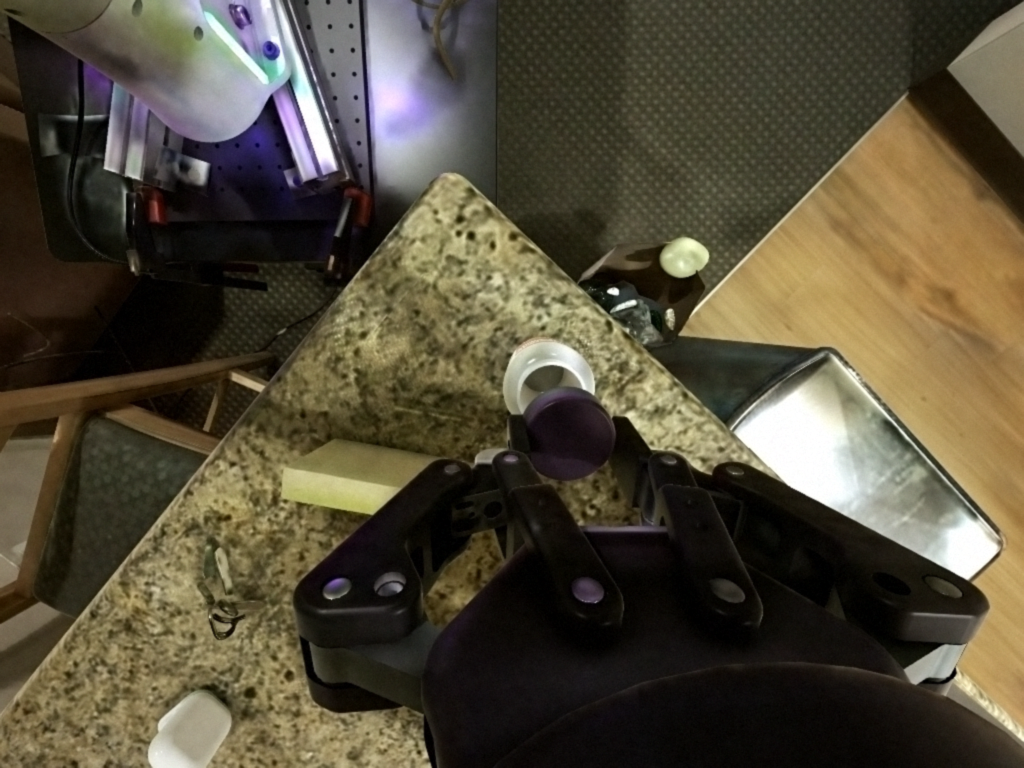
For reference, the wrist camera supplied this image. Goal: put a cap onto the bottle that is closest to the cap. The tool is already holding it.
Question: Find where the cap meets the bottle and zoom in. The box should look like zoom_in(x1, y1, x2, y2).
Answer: zoom_in(460, 320, 630, 490)
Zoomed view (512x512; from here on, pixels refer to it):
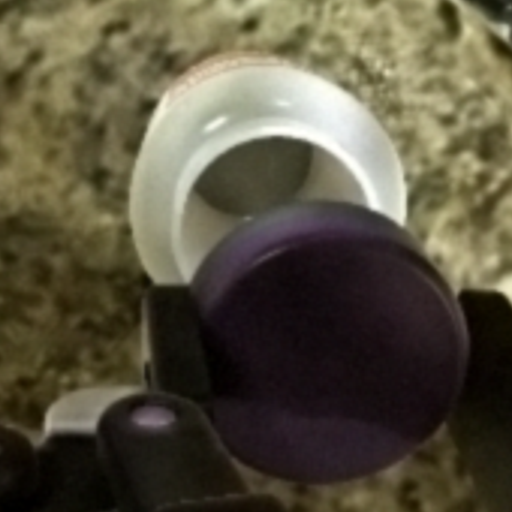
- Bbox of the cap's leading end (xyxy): [179, 198, 443, 440]

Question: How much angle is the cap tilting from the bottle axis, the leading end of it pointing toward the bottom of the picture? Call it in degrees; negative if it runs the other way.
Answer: -10.1

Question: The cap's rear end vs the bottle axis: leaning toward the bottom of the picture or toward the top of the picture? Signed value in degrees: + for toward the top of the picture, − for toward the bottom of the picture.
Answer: -10.1
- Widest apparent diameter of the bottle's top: 211 px
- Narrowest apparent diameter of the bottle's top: 205 px

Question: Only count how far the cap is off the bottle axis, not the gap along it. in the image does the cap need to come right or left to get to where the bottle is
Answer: left

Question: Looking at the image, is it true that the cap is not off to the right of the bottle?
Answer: No
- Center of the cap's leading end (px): (312, 323)
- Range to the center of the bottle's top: 19.2 cm

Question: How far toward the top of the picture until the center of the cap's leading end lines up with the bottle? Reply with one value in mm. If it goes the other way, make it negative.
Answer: 10.5

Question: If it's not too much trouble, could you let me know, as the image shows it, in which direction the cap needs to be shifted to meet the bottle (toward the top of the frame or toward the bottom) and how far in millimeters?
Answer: Toward the top of the frame, 10.5 mm
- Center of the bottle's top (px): (276, 230)
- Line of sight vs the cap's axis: 27.6°

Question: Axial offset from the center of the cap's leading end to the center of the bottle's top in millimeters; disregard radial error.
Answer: Hard to tell when looking along the axis: about 6 to 27 mm. A look from the side would help.
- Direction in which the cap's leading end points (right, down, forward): [-0.05, -0.33, 0.94]
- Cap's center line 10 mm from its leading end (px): (325, 355)
